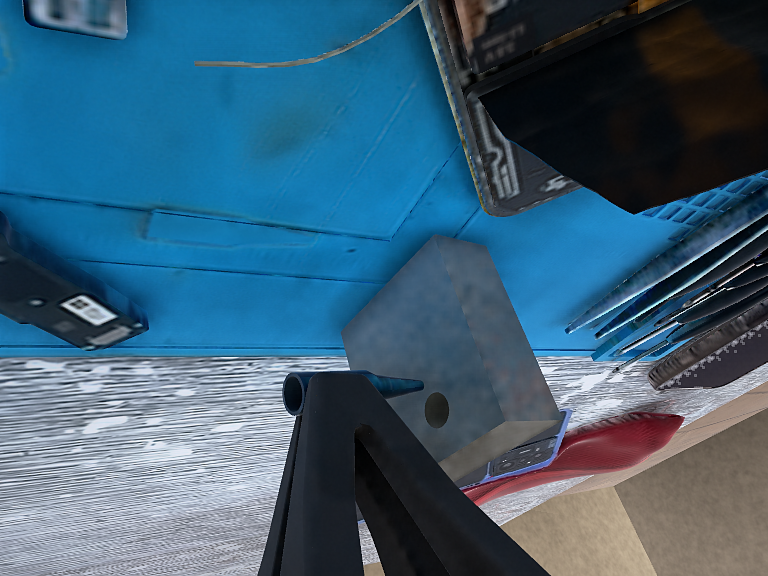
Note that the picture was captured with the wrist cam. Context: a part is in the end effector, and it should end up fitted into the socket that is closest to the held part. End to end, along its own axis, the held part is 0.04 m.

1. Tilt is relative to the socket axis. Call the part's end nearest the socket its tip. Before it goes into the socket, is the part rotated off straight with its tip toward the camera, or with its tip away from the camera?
It's rotated with its tip away from the camera.

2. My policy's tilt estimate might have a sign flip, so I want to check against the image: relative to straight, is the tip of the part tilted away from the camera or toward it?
The tip is tilted away from the camera.

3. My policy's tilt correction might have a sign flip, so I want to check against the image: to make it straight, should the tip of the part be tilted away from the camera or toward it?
The tip should be tilted toward the camera.

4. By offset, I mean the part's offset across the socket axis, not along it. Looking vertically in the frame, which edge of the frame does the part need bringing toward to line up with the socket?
The bottom edge

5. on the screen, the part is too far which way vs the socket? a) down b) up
b

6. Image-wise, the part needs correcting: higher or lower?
Lower

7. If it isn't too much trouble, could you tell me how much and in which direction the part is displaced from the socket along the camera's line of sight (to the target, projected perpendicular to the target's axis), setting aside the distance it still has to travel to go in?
4.4 mm away from the camera

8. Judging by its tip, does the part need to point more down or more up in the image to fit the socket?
down
